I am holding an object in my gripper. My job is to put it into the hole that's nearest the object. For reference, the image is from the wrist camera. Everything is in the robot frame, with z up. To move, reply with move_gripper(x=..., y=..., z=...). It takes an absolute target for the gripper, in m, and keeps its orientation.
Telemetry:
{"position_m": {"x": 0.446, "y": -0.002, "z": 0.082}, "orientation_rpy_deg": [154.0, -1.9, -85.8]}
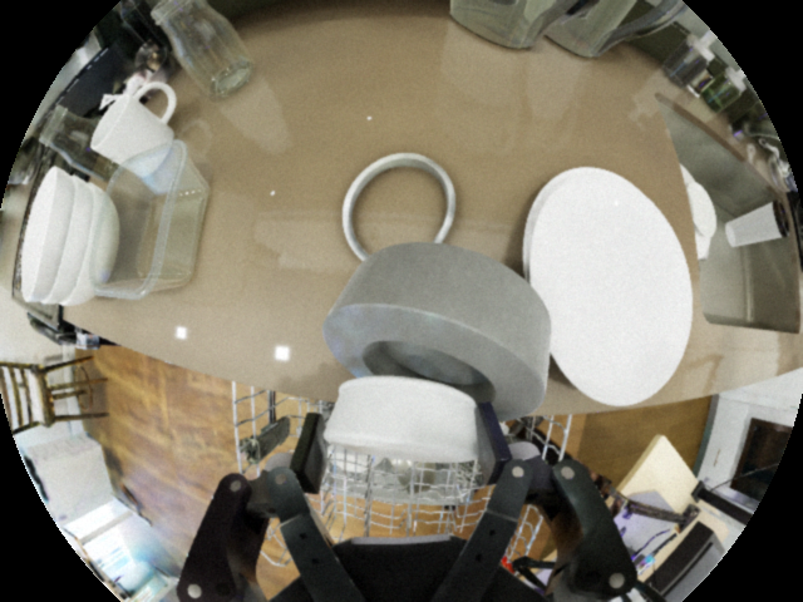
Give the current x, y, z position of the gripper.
{"x": 0.446, "y": -0.002, "z": 0.082}

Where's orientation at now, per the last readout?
[154.0, -1.9, -85.8]

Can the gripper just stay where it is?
move_gripper(x=0.446, y=-0.002, z=0.082)
